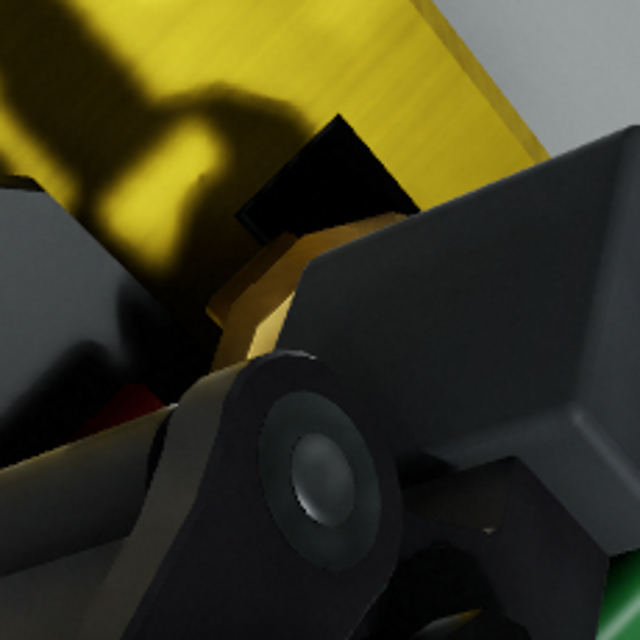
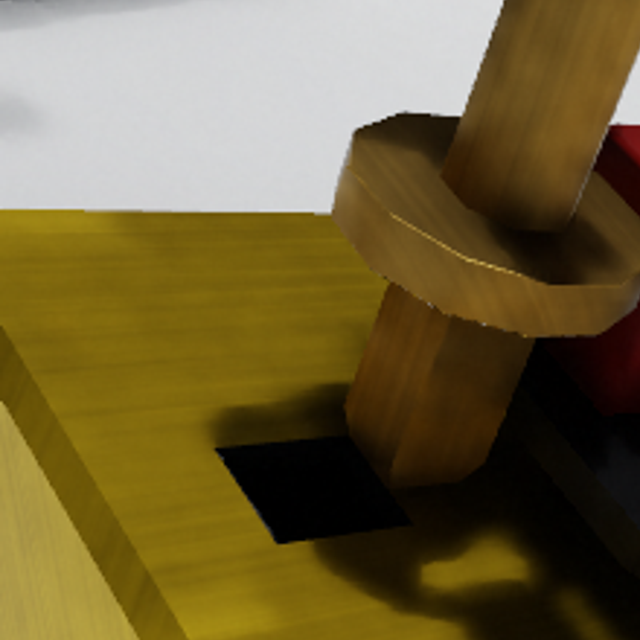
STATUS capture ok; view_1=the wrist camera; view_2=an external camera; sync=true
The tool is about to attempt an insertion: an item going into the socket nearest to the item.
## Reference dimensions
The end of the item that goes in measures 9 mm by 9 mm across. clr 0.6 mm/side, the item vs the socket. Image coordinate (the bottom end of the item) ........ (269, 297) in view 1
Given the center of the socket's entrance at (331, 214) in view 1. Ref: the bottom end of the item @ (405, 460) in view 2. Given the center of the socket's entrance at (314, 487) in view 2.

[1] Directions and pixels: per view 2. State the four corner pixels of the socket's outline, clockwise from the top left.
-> (223, 452), (345, 439), (404, 521), (281, 539)

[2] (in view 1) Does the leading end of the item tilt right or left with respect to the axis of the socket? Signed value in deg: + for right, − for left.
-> 0.6

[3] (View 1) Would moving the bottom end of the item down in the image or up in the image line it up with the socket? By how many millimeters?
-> 6 mm up

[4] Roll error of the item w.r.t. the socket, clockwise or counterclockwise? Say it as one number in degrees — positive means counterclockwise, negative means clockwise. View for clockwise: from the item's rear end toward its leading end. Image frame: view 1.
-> -0.7

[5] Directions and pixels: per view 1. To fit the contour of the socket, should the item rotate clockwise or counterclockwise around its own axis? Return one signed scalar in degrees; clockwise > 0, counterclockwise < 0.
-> -0.7

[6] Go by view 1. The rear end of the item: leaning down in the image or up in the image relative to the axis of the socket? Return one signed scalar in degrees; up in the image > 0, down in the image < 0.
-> -0.5

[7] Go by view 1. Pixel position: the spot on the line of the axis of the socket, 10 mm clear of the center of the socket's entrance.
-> (380, 244)

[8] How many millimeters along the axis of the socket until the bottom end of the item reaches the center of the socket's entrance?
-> 1 mm

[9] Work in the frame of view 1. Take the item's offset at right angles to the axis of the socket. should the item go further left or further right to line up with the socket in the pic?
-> further right

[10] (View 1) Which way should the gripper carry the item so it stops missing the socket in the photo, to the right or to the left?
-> It should carry it to the right.

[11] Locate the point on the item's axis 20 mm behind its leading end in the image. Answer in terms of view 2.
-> (479, 268)

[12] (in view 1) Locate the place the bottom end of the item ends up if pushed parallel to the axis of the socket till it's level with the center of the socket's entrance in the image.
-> (264, 294)

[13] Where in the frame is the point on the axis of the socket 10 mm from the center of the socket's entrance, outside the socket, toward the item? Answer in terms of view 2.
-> (347, 390)

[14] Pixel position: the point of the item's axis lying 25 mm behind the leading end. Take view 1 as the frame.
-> (390, 399)

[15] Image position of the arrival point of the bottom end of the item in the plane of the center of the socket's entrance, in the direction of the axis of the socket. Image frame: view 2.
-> (401, 469)

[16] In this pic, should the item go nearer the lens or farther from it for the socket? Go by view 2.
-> Nearer
